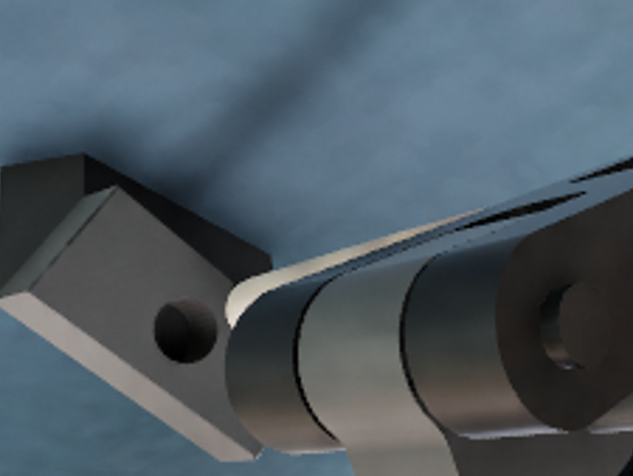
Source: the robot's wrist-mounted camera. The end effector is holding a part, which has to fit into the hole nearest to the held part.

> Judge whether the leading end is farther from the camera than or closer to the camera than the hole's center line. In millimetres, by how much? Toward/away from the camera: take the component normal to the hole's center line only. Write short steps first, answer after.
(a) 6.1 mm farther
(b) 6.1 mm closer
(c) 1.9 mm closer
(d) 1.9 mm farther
Leading end at (249, 311), hole at (186, 330)
Gap along the axis ≈ 16.8 mm
Pushed straight in, it lands at (209, 319)
Its miss has a component of 24.2 px farther from the camera
Scale that way ≈ 3.94 px/mm
Offset = 24.2 / 3.94 = 6.1 mm
So: a
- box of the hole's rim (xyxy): [153, 297, 217, 363]
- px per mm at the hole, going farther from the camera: 4.0
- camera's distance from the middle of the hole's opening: 27.1 cm
